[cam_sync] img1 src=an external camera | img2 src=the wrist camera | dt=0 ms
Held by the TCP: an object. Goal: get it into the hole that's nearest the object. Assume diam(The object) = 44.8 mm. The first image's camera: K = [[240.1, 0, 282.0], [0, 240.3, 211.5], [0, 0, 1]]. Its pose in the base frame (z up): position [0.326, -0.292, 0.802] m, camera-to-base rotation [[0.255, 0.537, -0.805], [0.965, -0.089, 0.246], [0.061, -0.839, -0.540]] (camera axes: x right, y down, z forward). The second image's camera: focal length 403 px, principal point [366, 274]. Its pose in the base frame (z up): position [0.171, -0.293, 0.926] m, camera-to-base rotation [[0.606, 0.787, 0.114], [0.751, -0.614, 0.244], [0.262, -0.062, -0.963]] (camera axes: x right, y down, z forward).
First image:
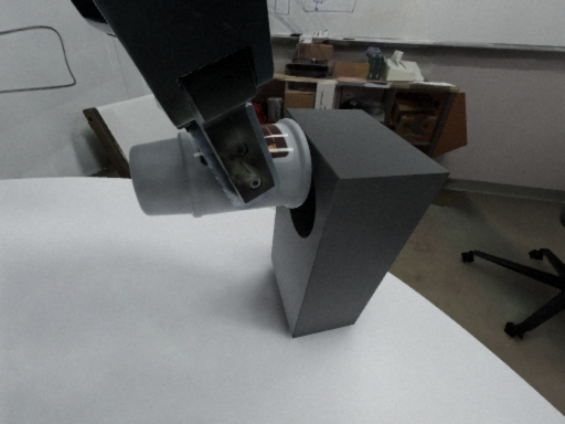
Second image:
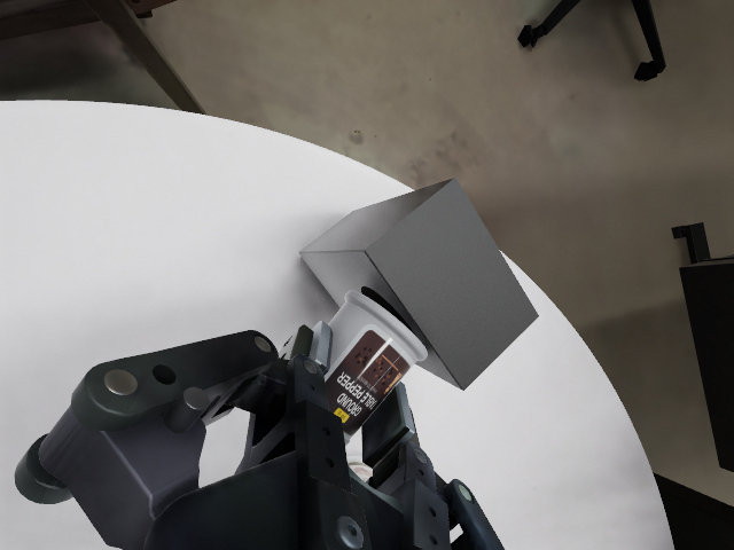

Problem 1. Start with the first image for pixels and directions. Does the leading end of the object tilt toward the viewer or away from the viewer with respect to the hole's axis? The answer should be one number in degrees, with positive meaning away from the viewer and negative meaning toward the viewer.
8

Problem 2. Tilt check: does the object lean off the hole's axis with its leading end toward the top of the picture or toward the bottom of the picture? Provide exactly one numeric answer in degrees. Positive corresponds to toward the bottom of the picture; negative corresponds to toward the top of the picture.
-5

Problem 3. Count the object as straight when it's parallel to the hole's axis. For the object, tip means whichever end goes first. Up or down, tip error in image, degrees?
Up 5°

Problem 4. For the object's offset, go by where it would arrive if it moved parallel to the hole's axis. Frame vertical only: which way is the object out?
Toward the top

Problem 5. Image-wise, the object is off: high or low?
High

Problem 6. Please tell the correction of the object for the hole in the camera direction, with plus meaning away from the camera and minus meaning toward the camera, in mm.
+2 mm
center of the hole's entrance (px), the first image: [299, 196]
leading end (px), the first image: [290, 164]
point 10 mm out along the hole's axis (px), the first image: [281, 197]
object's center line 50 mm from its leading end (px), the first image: [189, 177]
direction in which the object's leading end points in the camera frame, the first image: [0.91, -0.19, 0.37]
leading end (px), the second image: [388, 322]
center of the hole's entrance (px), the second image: [391, 322]
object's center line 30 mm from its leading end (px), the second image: [343, 375]
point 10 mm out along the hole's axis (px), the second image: [376, 336]
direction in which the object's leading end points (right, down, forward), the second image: [0.64, -0.74, 0.21]
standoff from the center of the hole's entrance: 0.5 cm
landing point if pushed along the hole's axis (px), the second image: [396, 315]
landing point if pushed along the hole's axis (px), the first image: [299, 164]

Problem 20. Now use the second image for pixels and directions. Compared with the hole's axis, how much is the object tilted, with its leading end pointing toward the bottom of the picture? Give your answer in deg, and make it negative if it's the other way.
-9

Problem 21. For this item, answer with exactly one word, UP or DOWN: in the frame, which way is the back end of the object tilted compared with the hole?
DOWN

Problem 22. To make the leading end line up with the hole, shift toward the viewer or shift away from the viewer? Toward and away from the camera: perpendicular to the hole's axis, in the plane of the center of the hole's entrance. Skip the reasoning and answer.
away

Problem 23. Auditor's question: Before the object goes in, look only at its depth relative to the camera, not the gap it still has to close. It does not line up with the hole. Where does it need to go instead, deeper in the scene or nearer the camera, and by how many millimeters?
Deeper in the scene, 17 mm
